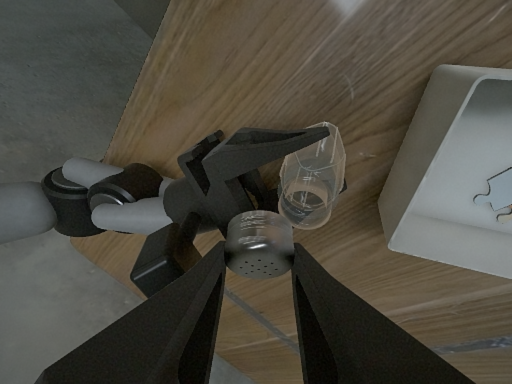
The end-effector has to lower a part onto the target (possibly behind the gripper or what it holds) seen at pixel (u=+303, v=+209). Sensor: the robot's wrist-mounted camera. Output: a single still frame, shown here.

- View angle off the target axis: 37°
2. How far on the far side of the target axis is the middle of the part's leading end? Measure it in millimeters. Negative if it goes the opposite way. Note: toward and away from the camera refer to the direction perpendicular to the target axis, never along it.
5
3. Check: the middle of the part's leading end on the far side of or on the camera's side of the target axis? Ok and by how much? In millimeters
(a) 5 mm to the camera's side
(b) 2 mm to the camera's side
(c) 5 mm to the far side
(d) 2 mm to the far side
c
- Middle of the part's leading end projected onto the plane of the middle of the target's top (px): x=270, y=205
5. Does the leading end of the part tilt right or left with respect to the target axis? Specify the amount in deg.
Left, 17°
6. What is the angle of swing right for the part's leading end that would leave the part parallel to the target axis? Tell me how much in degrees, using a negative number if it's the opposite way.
17
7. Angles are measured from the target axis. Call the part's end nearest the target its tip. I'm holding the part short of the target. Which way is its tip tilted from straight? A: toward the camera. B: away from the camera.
A
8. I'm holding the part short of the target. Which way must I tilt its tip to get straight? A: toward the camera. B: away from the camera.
B
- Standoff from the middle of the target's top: 22 mm
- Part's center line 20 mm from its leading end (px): x=258, y=266
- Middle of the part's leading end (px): x=260, y=230
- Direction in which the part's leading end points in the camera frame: [0.04, -0.73, 0.69]
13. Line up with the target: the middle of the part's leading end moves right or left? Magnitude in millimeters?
Right, 19 mm
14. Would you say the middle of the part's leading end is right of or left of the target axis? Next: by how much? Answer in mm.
Left, 19 mm
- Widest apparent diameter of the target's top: 54 px
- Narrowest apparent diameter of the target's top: 42 px
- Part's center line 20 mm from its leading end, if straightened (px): x=247, y=259
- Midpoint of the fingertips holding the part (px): x=259, y=251
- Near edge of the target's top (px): x=312, y=188
